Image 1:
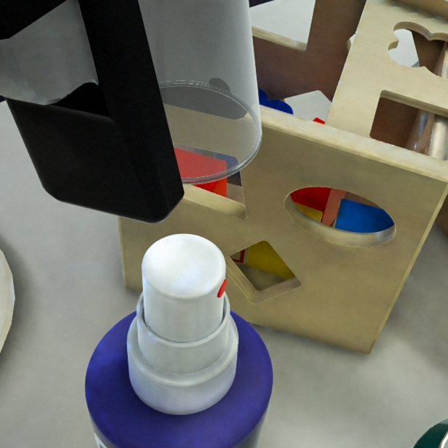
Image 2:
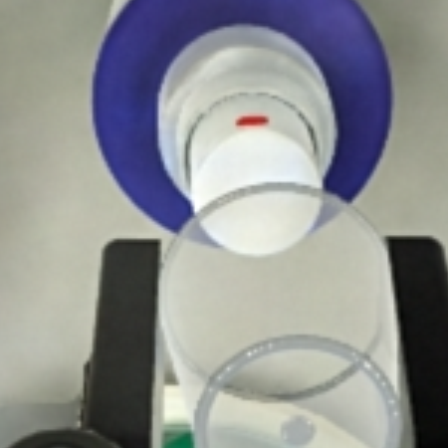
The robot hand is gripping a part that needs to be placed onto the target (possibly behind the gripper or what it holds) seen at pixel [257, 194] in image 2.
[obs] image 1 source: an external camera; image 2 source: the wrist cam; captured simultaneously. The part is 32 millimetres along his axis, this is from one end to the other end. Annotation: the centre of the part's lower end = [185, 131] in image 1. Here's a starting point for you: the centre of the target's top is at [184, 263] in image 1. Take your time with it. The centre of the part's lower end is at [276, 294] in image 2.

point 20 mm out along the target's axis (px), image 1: [186, 202]
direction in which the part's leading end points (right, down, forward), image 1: [-0.19, 0.61, 0.77]
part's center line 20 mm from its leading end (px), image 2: [289, 376]
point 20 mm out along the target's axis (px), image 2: [265, 240]
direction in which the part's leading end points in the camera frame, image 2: [-0.06, -0.44, 0.89]
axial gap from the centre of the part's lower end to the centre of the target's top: 38.6 mm
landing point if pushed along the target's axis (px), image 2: [259, 196]
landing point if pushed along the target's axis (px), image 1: [182, 263]
